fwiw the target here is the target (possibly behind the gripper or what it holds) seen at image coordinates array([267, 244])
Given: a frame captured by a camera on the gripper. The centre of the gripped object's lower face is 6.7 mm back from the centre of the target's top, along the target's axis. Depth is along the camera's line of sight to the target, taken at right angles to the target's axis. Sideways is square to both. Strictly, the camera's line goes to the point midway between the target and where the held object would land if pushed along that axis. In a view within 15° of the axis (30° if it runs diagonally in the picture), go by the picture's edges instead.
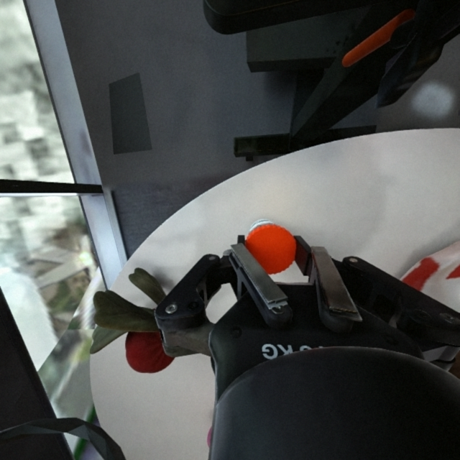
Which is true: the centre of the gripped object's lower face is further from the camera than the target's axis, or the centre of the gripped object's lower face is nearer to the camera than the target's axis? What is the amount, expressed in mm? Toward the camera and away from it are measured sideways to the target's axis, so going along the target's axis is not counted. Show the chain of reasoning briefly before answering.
Leading end at (268, 248), target at (267, 244)
Gap along the axis ≈ 6.7 mm
Pushed straight on, it lands at (268, 246)
Its miss has a component of 1.9 px further from the camera
Scale that way ≈ 0.92 px/mm
Offset = 1.9 / 0.92 = 2.1 mm
Final answer: further, 2.1 mm
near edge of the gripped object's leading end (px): (260, 225)
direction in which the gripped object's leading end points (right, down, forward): [0.05, -0.31, 0.95]
